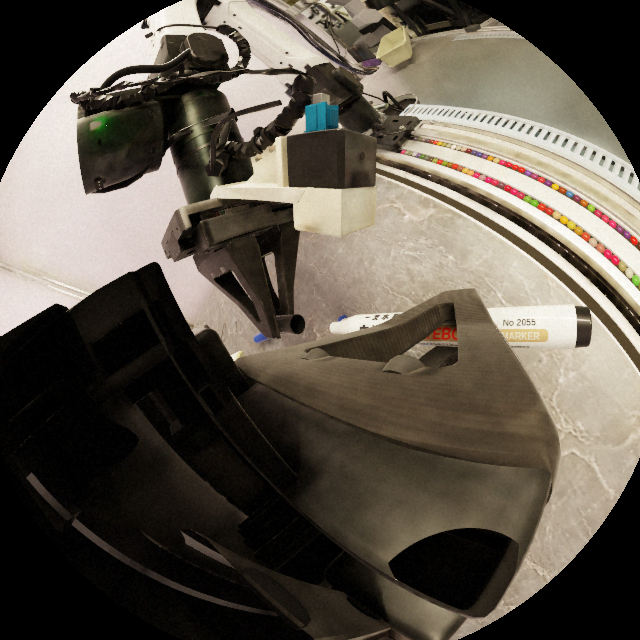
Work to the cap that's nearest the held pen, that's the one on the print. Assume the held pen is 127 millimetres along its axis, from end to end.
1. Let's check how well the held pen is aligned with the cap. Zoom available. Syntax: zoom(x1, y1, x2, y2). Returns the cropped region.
zoom(250, 270, 380, 400)
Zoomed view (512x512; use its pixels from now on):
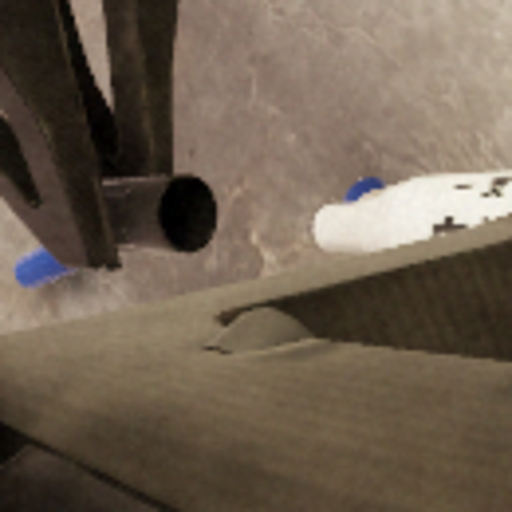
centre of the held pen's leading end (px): [309, 228]
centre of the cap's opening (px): [188, 213]
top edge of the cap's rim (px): [187, 178]
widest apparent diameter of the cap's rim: 70 px
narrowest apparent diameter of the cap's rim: 54 px
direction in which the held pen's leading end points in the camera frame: [-0.60, 0.02, 0.80]
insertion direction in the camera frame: [-0.70, 0.02, 0.71]
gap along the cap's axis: 32.3 mm
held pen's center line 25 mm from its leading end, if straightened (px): [447, 227]
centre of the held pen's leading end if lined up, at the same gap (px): [323, 211]
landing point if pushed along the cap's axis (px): [175, 228]

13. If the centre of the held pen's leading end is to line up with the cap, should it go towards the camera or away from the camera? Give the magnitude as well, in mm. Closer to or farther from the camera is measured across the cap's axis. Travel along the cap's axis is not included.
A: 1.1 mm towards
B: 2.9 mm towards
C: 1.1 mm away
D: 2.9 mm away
D

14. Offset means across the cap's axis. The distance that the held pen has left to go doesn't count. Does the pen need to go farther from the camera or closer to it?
Farther from the camera, by 2.9 mm.

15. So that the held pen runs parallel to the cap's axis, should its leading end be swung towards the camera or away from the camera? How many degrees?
towards, 7 deg

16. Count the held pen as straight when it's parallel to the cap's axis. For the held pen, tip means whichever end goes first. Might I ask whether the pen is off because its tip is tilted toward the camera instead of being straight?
No
